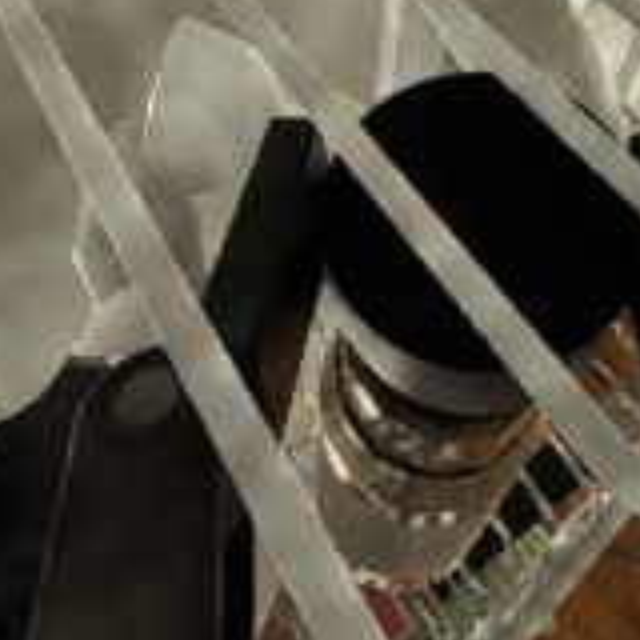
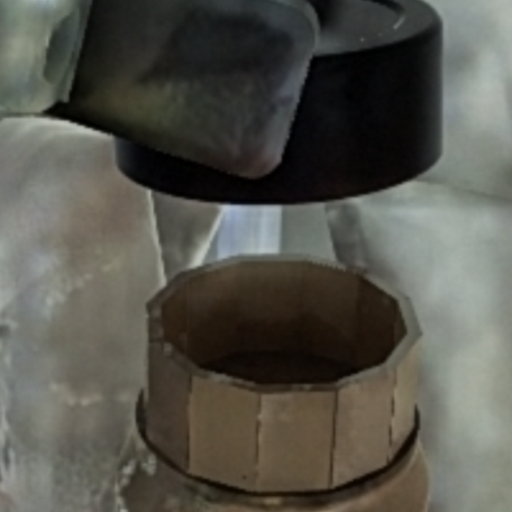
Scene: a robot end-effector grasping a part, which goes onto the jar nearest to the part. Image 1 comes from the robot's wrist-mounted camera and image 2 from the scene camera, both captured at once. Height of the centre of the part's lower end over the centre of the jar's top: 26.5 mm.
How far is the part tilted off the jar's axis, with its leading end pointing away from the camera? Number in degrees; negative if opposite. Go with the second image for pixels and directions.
-7

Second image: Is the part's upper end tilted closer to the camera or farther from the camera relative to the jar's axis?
farther

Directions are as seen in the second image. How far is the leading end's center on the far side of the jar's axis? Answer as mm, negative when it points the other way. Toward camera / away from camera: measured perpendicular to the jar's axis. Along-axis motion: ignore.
-0.5

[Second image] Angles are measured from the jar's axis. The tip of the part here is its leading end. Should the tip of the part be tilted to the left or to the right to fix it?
The tip should be tilted to the left.

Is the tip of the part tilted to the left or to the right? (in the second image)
The tip is tilted to the right.
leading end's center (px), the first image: [474, 255]
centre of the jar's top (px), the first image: [449, 321]
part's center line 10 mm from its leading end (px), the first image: [476, 225]
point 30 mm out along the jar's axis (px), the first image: [473, 231]
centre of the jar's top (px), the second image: [284, 317]
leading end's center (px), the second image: [280, 149]
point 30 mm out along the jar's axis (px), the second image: [296, 125]
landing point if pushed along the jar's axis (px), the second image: [270, 318]
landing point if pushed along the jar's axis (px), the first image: [452, 332]
